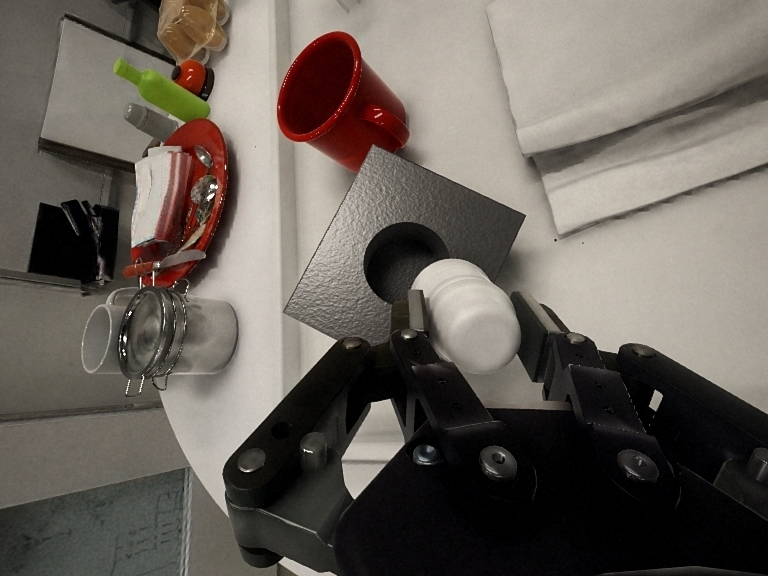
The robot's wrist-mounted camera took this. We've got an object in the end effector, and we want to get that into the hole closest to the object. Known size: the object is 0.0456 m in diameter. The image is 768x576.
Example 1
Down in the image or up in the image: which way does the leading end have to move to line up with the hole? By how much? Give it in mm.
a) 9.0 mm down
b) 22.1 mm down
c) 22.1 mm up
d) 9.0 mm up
c
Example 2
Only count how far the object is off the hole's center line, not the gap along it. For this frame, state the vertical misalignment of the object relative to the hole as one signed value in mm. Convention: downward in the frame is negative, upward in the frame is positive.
-22.1 mm
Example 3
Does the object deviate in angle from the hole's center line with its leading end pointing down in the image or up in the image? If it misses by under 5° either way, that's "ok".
up
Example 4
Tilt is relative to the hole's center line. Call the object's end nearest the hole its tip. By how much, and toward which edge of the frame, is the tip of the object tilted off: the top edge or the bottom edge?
17° toward the top edge
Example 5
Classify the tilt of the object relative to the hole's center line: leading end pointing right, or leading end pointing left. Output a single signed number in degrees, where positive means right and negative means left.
0
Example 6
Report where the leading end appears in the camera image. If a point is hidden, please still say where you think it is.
[451, 300]
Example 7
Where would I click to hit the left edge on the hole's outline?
[363, 264]
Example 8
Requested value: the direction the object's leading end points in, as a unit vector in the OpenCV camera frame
[0.02, -0.17, 0.99]
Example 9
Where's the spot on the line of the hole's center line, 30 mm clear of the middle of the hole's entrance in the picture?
[409, 251]
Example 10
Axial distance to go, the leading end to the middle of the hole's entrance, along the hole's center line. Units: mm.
Hard to tell when looking along the axis: probably 0 to 15 mm. A side view would settle it.
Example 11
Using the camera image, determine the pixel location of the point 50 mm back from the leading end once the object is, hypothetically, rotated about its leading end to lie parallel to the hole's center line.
[471, 288]
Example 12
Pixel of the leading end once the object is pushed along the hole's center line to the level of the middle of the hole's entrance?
[448, 302]
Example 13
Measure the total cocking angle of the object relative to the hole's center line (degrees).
17°
